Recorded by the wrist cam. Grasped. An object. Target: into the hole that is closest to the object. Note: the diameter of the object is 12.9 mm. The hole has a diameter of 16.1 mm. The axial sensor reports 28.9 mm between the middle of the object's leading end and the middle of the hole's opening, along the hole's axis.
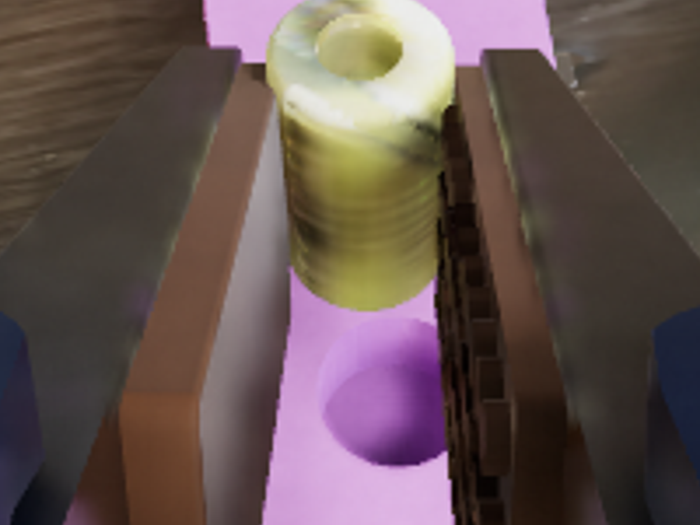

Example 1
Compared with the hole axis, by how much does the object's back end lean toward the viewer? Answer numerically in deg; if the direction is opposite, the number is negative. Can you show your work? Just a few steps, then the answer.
Leading end at (366, 251)
20 mm back along its center line: (362, 77)
If it were straight, that would be at (366, 122)
The difference has a component of 48.2 px away from the viewer
At about 12.82 px/mm, that's 48.2 / 12.82 = 3.8 mm
Its back end leans asin(3.8 / 20) = 11° that way, so its leading end points toward the viewer
=> -11

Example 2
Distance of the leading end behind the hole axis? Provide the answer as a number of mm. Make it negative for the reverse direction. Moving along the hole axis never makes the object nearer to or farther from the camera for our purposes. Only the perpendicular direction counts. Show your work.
Leading end at (366, 251), hole at (395, 390)
Gap along the axis ≈ 28.9 mm
Pushed straight in, it lands at (366, 375)
Its miss has a component of 13.9 px away from the viewer
Scale that way ≈ 9.27 px/mm
Offset = 13.9 / 9.27 = 1.5 mm
=> +1.5

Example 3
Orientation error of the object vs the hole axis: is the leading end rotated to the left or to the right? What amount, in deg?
right, 1°

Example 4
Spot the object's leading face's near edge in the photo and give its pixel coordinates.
(363, 317)

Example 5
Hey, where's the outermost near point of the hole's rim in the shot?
(393, 468)

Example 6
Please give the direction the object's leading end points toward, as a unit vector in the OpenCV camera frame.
[0.00, 0.49, 0.87]

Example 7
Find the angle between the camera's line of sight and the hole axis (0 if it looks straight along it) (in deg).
20°
